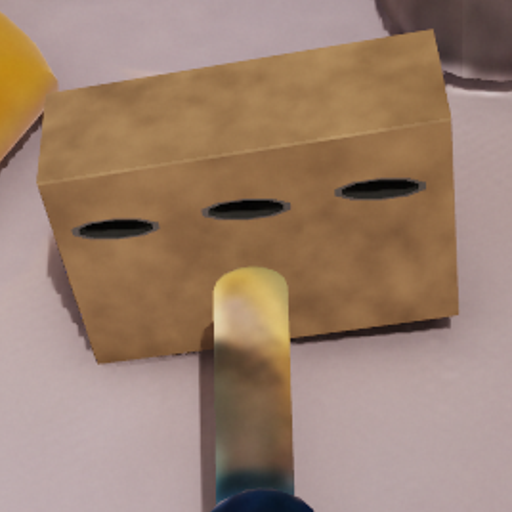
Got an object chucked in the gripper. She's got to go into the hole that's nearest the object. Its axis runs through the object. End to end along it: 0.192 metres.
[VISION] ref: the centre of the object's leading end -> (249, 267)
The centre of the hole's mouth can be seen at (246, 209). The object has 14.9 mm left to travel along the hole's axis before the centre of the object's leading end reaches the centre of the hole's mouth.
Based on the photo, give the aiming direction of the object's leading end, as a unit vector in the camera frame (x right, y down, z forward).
[0.00, -0.87, 0.49]
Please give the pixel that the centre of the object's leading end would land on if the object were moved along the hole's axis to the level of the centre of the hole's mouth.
(247, 213)
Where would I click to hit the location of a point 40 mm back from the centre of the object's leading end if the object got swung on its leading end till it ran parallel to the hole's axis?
(257, 435)
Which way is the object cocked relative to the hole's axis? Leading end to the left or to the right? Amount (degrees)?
right, 0.8°
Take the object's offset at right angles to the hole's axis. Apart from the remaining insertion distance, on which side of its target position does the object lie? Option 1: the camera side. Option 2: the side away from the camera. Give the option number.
2
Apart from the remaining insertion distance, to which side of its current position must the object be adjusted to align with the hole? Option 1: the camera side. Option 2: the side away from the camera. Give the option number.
1
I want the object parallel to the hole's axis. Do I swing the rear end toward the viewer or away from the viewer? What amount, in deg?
toward, 8.7°
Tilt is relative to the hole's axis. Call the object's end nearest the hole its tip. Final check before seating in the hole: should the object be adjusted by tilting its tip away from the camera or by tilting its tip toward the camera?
It should be adjusted by tilting its tip 8.7° away from the camera.
